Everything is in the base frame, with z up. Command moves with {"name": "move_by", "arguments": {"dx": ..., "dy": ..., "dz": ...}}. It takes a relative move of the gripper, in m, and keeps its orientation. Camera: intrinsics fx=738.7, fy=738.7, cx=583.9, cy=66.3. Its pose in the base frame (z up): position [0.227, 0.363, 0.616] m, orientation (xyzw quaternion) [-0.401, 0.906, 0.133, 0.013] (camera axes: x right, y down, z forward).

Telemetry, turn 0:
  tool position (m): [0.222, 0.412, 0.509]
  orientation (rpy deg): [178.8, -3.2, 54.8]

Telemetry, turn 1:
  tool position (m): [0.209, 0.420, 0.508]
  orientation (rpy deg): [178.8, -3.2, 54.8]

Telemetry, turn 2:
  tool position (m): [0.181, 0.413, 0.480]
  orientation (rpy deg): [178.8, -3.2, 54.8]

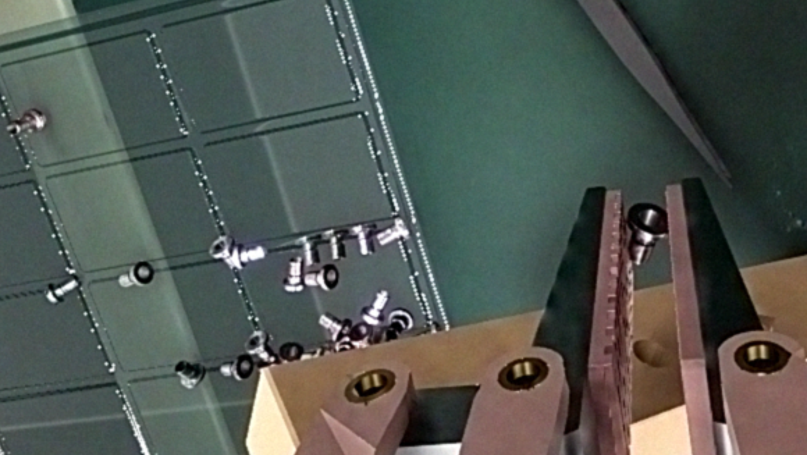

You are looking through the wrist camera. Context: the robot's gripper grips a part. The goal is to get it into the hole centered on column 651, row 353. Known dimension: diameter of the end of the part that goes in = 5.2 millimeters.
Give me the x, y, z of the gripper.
[0.181, 0.413, 0.480]
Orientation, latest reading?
[178.8, -3.2, 54.8]
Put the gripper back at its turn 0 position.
{"name": "move_by", "arguments": {"dx": 0.041, "dy": -0.001, "dz": 0.029}}
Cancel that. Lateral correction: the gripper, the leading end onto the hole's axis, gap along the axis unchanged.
{"name": "move_by", "arguments": {"dx": -0.010, "dy": -0.006, "dz": -0.013}}
